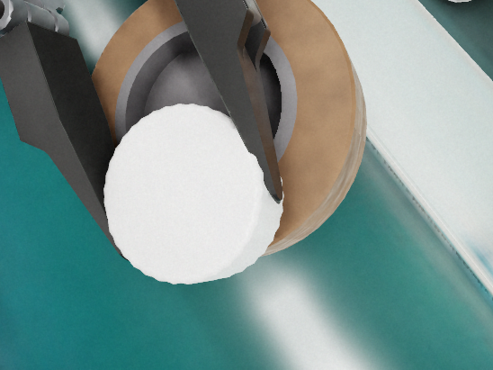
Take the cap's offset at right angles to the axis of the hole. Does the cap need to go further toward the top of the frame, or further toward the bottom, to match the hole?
Further toward the top
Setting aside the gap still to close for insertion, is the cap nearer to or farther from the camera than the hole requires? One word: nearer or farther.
nearer
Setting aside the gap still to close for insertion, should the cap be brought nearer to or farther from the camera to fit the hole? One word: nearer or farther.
farther
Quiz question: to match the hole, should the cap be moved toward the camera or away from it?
Away from it
